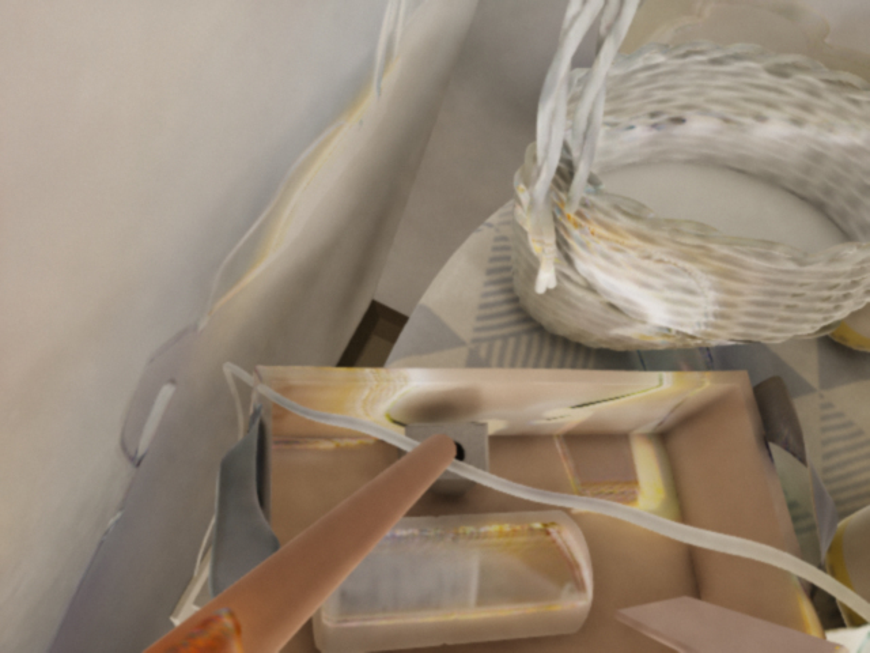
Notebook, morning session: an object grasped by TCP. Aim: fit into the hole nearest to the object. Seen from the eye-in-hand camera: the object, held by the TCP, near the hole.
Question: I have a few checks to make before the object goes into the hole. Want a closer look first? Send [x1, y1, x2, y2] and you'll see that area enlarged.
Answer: [400, 370, 540, 510]
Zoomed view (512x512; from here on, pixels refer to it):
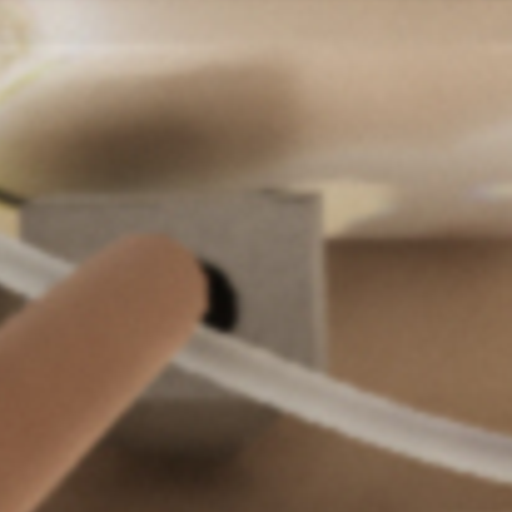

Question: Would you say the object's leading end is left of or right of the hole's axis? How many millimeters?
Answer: Right, 5.7 mm

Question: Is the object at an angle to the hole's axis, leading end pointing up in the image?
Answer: Yes

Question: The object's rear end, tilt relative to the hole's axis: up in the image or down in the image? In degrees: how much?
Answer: Down, 4.4°

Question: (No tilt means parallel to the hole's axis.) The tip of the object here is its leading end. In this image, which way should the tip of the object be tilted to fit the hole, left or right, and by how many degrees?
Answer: Left, 3.5 degrees

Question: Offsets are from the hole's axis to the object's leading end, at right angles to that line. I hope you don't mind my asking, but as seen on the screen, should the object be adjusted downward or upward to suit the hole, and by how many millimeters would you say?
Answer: Downward, 8.8 mm

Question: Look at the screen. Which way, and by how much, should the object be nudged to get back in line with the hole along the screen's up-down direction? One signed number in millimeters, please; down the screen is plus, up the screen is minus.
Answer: +8.8 mm
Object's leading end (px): (147, 292)
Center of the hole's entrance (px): (188, 307)
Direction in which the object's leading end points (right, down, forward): [0.18, 0.00, 0.98]
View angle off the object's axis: 13.8°
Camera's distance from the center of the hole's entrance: 29.8 cm

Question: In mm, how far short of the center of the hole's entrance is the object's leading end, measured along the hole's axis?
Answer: Hard to tell from nearly end-on: roughly 74 to 104 mm. A side view would settle it.
